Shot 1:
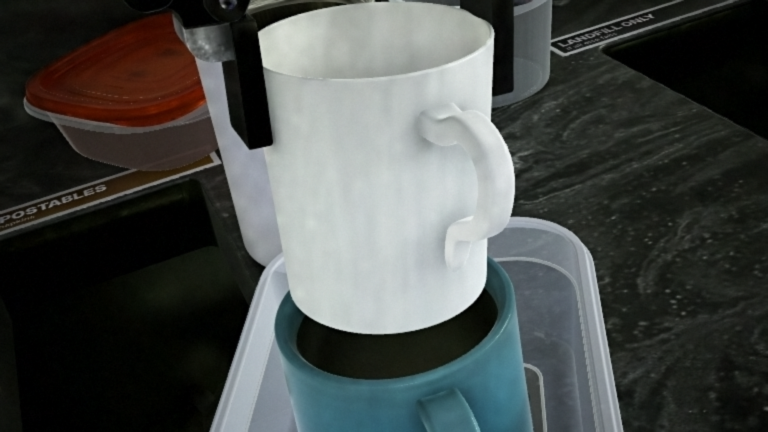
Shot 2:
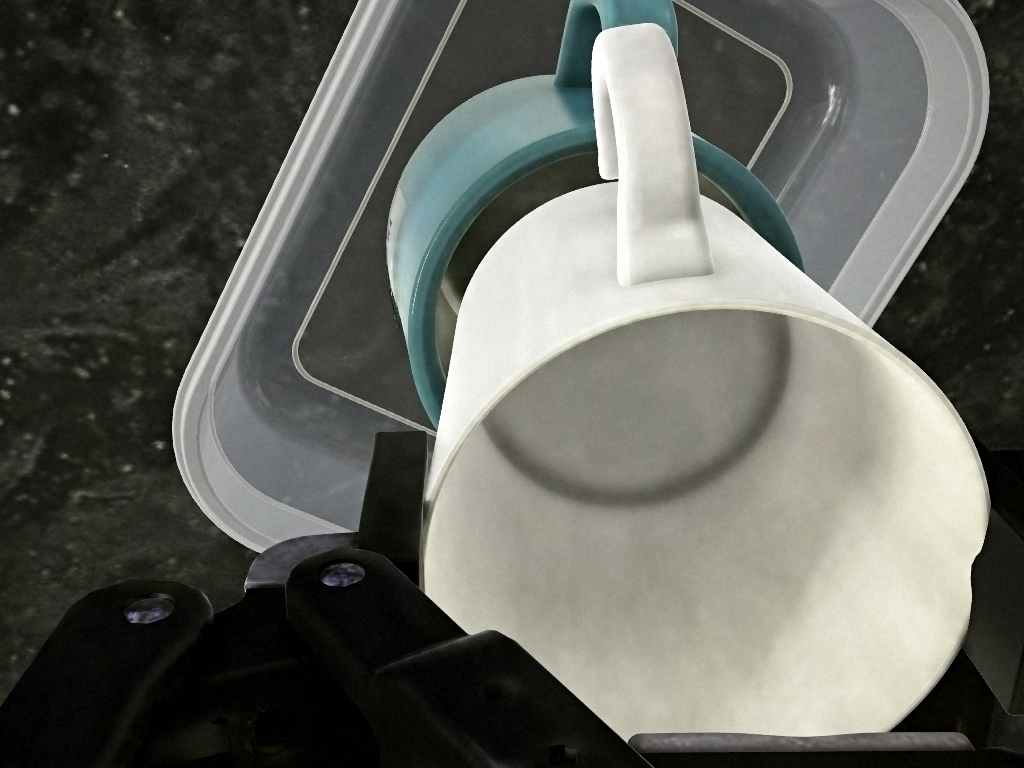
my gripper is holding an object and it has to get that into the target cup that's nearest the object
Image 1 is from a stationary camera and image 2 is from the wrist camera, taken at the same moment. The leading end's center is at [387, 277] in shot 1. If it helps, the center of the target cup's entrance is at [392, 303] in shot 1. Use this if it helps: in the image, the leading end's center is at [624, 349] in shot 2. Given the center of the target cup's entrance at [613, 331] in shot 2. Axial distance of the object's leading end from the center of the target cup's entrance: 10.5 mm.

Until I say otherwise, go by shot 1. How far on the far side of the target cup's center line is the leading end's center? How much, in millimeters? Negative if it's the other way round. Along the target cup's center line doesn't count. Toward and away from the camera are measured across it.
0
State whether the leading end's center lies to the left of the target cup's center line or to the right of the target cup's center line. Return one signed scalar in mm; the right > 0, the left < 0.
0
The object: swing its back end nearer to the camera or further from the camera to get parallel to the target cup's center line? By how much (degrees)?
Nearer, 3.0°
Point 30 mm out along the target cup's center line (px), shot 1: [378, 229]
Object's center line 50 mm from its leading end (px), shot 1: [377, 139]
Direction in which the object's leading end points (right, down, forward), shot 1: [0.07, 0.88, 0.47]
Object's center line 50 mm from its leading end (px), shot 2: [664, 462]
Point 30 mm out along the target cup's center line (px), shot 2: [649, 383]
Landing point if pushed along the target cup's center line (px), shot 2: [613, 332]
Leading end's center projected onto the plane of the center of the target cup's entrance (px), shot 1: [392, 303]
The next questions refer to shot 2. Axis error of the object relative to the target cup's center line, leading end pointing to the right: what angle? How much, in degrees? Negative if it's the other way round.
5.8
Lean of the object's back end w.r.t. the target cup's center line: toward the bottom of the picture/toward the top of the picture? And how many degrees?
Down, 1.3°
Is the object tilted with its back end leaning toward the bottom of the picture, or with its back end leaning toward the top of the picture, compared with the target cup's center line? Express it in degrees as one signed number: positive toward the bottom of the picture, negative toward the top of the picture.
1.3
